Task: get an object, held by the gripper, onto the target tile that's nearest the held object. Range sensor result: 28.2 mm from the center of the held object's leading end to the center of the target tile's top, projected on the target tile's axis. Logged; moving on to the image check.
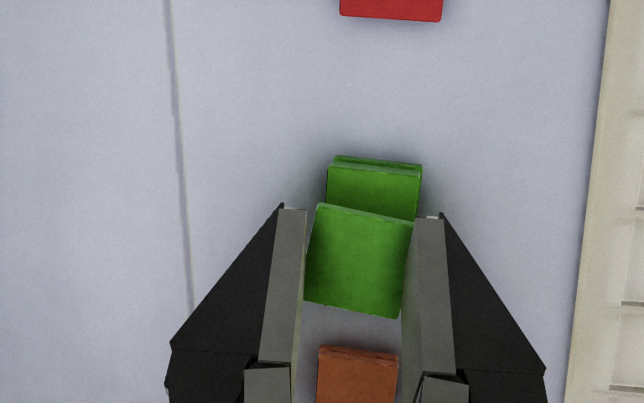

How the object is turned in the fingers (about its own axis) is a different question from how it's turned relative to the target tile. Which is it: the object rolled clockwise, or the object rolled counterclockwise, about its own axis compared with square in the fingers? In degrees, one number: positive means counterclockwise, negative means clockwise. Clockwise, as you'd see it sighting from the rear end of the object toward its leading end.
-9
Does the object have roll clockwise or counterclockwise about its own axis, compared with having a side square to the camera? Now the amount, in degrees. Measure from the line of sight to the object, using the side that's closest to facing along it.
15° clockwise
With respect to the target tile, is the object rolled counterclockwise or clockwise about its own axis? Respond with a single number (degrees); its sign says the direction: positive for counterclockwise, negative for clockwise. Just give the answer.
-9
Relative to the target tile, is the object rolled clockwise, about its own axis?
yes
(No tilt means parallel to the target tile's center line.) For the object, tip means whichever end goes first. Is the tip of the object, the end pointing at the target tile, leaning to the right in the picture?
No
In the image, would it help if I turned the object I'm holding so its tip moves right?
Yes
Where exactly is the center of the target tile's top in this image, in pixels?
(369, 214)
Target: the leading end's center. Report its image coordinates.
(358, 259)
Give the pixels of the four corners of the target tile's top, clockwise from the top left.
(326, 165), (420, 176), (409, 260), (321, 249)
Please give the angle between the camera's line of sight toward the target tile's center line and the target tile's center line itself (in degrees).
23
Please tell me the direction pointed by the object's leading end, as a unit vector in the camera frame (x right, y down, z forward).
[0.04, -0.38, 0.92]
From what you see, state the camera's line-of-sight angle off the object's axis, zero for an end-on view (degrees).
28
